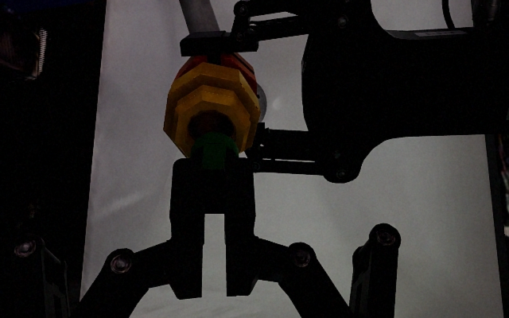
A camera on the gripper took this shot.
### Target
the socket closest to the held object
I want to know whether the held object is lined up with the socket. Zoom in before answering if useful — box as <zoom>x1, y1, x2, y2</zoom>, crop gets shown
<zoom>130, 70, 290, 230</zoom>
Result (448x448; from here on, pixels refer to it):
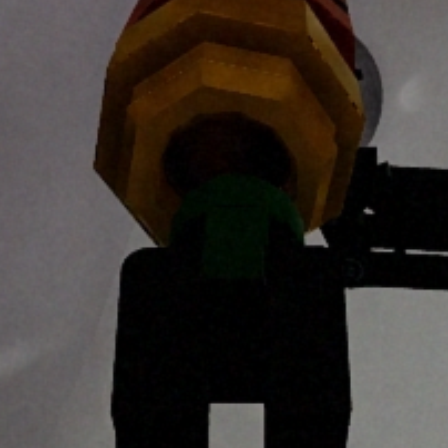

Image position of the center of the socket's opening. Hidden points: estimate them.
[225, 180]

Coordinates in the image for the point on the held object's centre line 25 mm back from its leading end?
[234, 332]

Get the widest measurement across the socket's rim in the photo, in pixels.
138 px

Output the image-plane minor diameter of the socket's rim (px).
124 px

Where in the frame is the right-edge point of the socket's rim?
[293, 186]

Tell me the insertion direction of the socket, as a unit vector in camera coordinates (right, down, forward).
[-0.06, -0.47, 0.88]

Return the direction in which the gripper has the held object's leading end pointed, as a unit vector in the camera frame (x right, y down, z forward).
[-0.08, -0.46, 0.88]

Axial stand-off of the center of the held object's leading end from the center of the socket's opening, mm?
7.7 mm

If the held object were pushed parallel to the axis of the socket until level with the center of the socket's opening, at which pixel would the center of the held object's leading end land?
[239, 199]

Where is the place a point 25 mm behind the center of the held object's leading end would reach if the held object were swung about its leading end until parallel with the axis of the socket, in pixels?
[230, 333]

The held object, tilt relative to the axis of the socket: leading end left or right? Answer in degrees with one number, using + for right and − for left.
-1

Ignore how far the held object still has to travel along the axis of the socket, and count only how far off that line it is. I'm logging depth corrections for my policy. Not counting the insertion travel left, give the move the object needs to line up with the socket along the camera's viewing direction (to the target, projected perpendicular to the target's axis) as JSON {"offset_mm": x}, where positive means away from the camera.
{"offset_mm": -2.6}

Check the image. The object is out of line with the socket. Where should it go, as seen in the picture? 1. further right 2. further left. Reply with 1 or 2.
2

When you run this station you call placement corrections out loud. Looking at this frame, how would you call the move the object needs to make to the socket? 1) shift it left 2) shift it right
1
